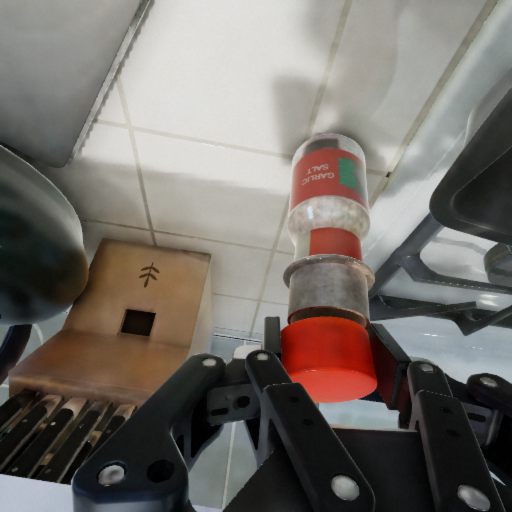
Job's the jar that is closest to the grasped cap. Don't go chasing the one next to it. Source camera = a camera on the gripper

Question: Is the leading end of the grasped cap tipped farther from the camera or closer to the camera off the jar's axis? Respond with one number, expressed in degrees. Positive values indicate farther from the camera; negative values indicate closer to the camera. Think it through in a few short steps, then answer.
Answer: Leading end at (322, 338)
20 mm back along its center line: (325, 380)
If it were straight, that would be at (321, 381)
The difference has a component of 1.2 px closer to the camera
At about 0.56 px/mm, that's 1.2 / 0.56 = 2.1 mm
Its tail end leans asin(2.1 / 20) = 6° that way, so its leading end points farther from the camera
=> 6
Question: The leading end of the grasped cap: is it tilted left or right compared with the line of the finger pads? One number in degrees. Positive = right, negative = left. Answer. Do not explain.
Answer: -1
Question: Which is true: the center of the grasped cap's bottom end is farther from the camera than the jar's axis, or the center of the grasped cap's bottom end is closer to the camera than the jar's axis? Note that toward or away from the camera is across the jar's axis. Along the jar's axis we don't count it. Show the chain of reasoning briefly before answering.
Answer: Leading end at (322, 338), jar at (327, 323)
Gap along the axis ≈ 4.7 mm
Pushed straight on, it lands at (322, 329)
Its miss has a component of 6.2 px farther from the camera
Scale that way ≈ 0.8 px/mm
Offset = 6.2 / 0.8 = 7.8 mm
=> farther
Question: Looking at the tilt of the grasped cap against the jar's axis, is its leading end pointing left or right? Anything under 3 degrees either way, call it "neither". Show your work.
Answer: Leading end at (322, 338)
20 mm back along its center line: (325, 380)
If it were straight, that would be at (321, 381)
The difference has a component of 4.3 px right
At about 2.3 px/mm, that's 4.3 / 2.3 = 1.9 mm
Its tail end leans asin(1.9 / 20) = 5° that way, so its leading end points left
=> left
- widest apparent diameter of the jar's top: 83 px
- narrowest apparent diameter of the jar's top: 31 px
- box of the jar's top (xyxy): [287, 306, 369, 337]
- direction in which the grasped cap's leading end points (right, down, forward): [0.04, -0.77, 0.64]
